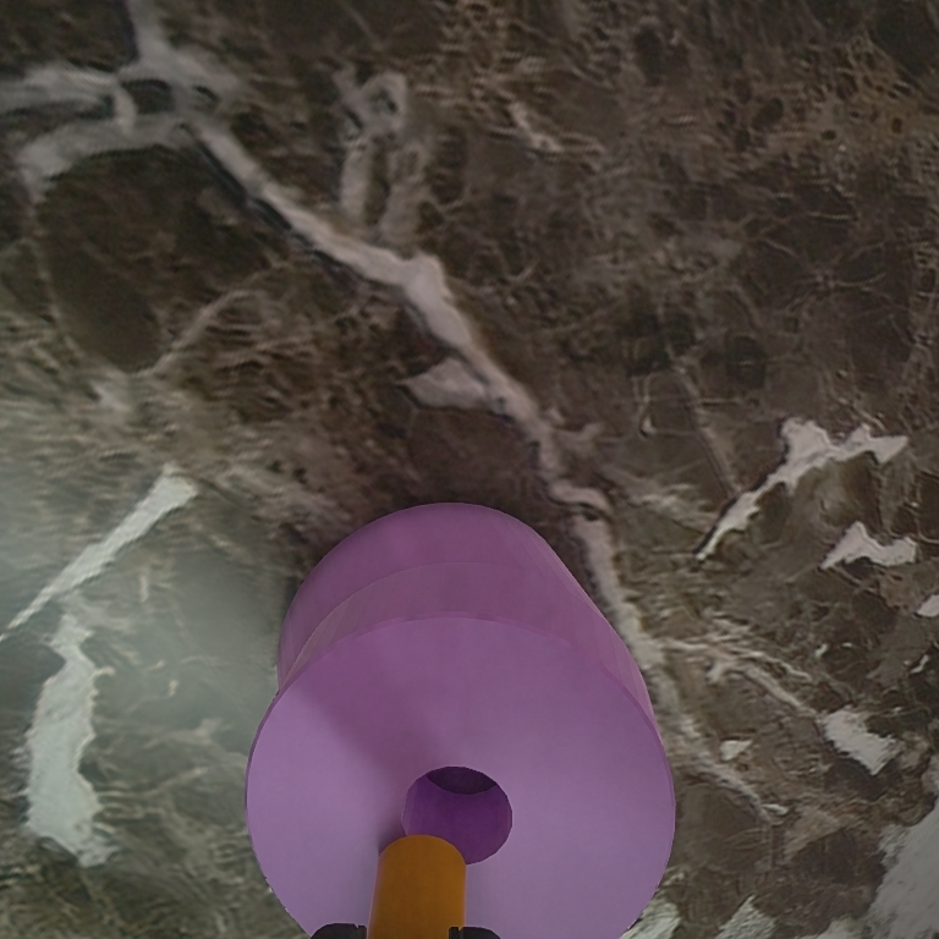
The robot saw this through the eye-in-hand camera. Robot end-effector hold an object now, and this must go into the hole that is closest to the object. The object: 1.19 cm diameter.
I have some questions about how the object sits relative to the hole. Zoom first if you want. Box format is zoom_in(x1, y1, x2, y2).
zoom_in(250, 599, 590, 939)
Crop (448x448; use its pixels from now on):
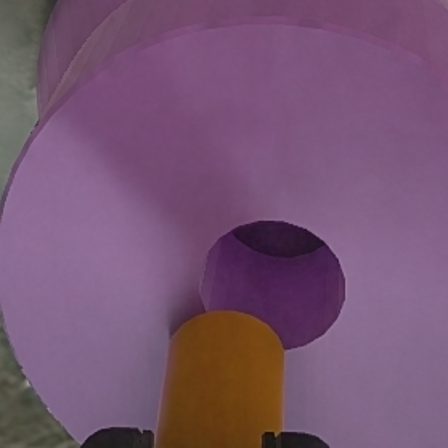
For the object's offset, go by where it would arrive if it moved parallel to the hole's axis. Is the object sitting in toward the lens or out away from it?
out
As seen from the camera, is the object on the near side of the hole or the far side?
far
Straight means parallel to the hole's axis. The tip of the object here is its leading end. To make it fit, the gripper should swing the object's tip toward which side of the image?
Right
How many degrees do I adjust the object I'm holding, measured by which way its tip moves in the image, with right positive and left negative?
3.5°
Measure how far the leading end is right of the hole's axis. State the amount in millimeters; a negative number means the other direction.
-3.6
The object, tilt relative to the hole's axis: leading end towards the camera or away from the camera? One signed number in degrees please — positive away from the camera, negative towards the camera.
-5.2
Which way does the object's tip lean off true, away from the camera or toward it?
Toward
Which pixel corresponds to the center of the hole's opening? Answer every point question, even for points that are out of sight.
(272, 286)
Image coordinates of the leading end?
(226, 349)
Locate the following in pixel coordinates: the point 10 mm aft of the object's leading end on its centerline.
(220, 429)
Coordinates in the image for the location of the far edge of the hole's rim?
(262, 350)
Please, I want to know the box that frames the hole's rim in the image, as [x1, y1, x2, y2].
[199, 220, 345, 350]
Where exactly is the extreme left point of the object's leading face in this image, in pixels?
(168, 343)
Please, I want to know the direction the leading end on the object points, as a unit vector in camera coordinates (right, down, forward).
[0.01, -0.32, 0.95]
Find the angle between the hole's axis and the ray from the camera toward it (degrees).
34.8
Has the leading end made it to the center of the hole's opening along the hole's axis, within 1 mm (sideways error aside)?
Yes
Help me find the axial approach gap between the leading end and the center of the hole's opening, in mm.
0.7
